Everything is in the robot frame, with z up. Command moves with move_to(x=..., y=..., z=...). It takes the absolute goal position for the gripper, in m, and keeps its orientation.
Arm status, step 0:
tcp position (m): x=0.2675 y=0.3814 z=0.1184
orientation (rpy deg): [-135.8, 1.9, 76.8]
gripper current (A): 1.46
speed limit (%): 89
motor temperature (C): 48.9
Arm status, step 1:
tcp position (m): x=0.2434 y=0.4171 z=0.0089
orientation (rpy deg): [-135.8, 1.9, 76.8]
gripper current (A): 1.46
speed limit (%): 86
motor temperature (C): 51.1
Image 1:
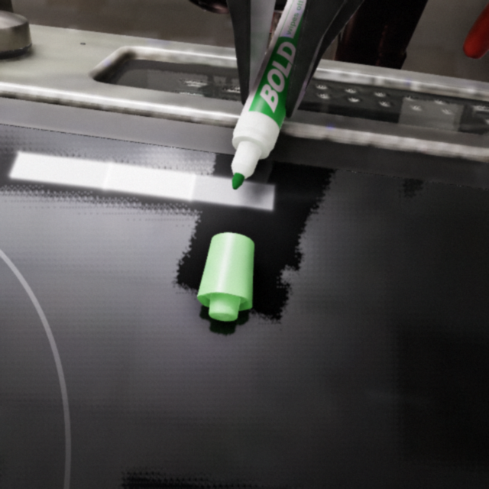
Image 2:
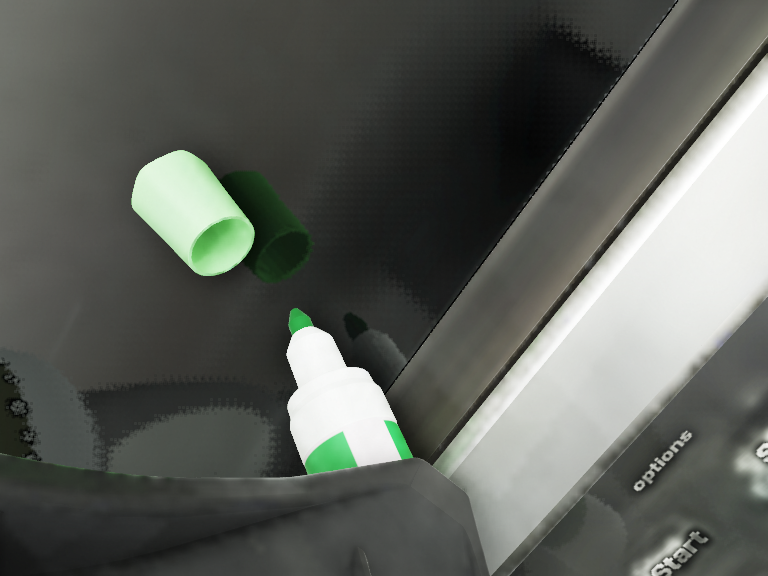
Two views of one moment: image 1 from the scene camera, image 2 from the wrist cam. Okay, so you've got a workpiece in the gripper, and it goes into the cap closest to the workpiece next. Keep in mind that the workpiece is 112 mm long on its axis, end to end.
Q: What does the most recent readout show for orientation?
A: [-135.8, 1.9, 76.8]
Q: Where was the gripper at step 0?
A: x=0.2675 y=0.3814 z=0.1184
